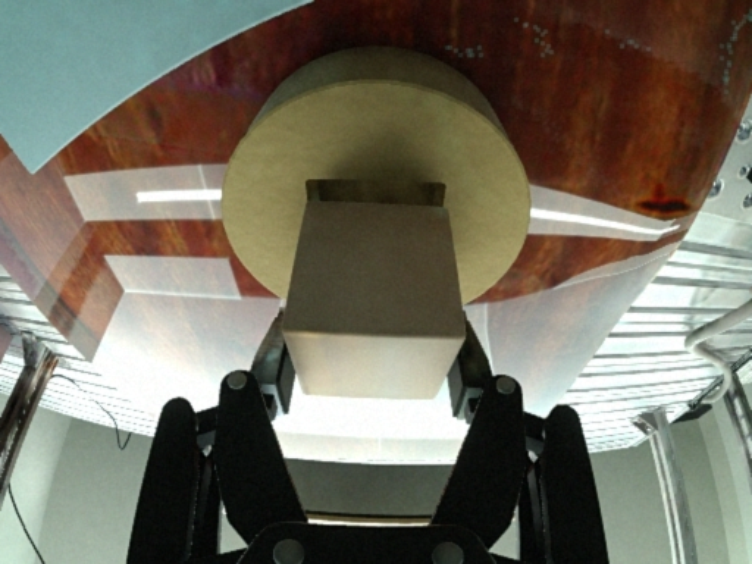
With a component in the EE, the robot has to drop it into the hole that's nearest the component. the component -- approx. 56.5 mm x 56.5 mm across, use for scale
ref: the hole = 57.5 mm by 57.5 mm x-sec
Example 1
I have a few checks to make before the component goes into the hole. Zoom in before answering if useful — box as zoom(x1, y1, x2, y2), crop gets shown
zoom(200, 120, 540, 460)
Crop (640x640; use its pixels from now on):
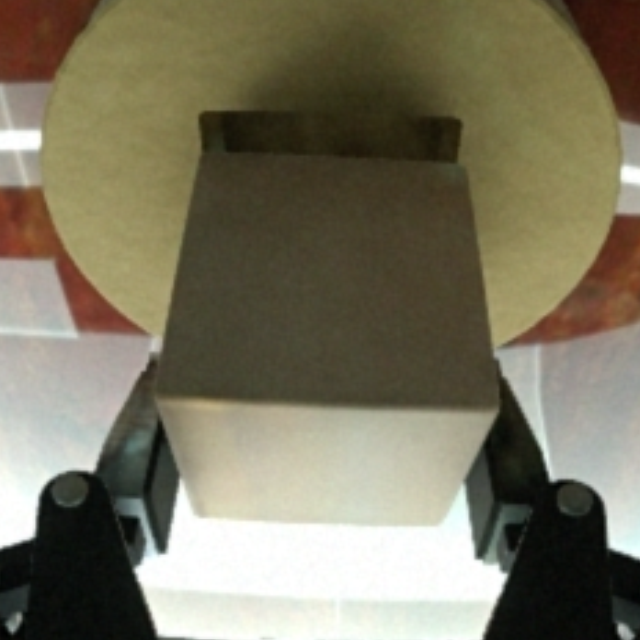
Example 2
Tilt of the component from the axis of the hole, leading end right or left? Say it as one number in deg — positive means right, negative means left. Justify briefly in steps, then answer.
Leading end at (328, 243)
50 mm back along its center line: (323, 435)
If it were straight, that would be at (320, 425)
The difference has a component of 2.7 px right
At about 5.17 px/mm, that's 2.7 / 5.17 = 0.5 mm
Its back end leans asin(0.5 / 50) = 1° that way, so its leading end points left
Answer: -1
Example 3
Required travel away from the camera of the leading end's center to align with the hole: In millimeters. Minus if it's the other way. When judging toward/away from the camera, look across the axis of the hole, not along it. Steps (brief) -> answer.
Leading end at (328, 243), hole at (328, 213)
Gap along the axis ≈ 7.0 mm
Pushed straight in, it lands at (329, 223)
Its miss has a component of 10.4 px away from the camera
Scale that way ≈ 3.1 px/mm
Offset = 10.4 / 3.1 = 3.4 mm
Answer: -3.4
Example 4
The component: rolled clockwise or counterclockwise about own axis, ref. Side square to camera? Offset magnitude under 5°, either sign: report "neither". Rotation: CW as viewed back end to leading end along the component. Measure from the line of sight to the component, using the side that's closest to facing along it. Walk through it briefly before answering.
Across its leading end, its midline runs from (209, 238) to (446, 249)
Square to the camera, that would run from (209, 240) to (447, 247)
So it's rolled about 1° clockwise
Answer: neither
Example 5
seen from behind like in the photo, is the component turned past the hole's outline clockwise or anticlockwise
clockwise
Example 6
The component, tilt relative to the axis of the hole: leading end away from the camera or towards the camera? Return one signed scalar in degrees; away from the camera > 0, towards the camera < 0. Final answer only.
-4
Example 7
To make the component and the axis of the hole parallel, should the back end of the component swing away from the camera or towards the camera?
Towards
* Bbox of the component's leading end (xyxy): [199, 148, 467, 319]
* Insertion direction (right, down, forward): [0.03, -0.75, 0.66]
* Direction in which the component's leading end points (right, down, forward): [0.02, -0.80, 0.60]
